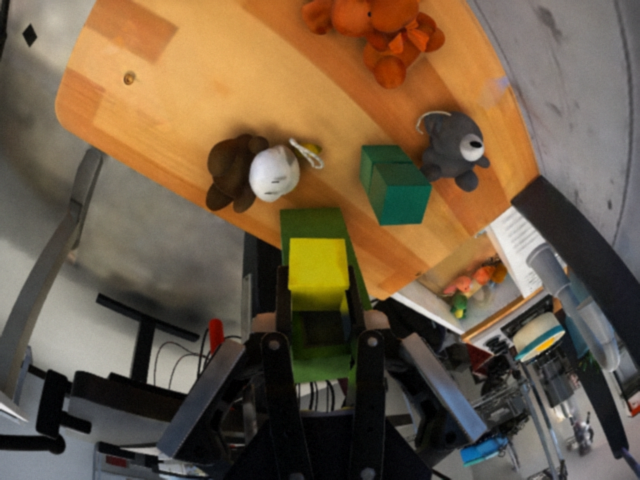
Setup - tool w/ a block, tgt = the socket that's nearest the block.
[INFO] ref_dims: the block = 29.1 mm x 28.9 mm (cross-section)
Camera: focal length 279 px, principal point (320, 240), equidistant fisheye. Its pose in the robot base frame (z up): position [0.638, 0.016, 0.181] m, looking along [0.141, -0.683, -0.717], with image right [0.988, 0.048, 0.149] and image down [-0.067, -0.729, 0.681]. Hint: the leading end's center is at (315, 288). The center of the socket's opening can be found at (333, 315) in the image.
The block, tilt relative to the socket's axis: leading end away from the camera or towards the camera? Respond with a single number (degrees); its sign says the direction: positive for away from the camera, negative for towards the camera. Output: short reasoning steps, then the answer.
If it were straight, the block would be seen about 37° from end-on
It's seen about 28° from end-on
Its tail end leans 37 - 28 = 9° towards the camera, so its leading end points away from the camera
=> 9
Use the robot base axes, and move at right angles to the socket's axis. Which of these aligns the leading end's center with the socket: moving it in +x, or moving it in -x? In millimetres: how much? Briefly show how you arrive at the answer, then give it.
Move right ≈ 12.0 mm, along [0.96, -0.02, 0.27]
Move away from the camera ≈ -14.2 mm, along [0.27, 0.00, -0.96]
x: 12.0 × 0.96 + -14.2 × 0.27 = 7.7 mm
=> 7.7 mm +x
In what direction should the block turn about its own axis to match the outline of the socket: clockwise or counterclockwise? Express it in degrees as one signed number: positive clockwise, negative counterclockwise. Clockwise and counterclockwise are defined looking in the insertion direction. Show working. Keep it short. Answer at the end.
Across its leading end, its midline runs from (290, 288) to (340, 288)
Matched to the socket, that would run from (290, 290) to (340, 286)
So it's rolled about 6° clockwise
=> -6
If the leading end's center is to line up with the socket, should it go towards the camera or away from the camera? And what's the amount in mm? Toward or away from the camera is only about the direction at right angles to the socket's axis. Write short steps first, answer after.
Leading end at (315, 288), socket at (333, 315)
Gap along the axis ≈ 4.5 mm
Pushed straight in, it lands at (315, 293)
Its miss has a component of 20.2 px away from the camera
Scale that way ≈ 1.42 px/mm
Offset = 20.2 / 1.42 = 14.2 mm
=> 14.2 mm towards
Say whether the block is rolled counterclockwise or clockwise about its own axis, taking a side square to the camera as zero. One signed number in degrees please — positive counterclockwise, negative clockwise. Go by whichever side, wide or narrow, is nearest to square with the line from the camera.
6
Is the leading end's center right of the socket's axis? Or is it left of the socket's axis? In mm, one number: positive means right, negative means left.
-12.0
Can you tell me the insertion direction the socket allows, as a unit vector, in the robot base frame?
[-0.02, -1.00, 0.00]
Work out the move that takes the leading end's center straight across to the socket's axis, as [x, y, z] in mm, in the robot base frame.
[7.8, -0.1, 16.9]
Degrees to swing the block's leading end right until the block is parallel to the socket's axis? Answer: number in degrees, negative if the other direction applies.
1
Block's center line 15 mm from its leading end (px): (316, 275)
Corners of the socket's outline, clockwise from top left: (299, 294), (355, 289), (369, 338), (306, 345)
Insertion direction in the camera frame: [-0.06, 0.73, 0.68]
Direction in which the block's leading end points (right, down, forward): [-0.06, 0.62, 0.78]
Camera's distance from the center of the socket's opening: 16.0 cm
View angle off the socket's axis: 32°
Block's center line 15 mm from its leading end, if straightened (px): (317, 272)
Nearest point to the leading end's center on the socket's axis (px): (333, 311)
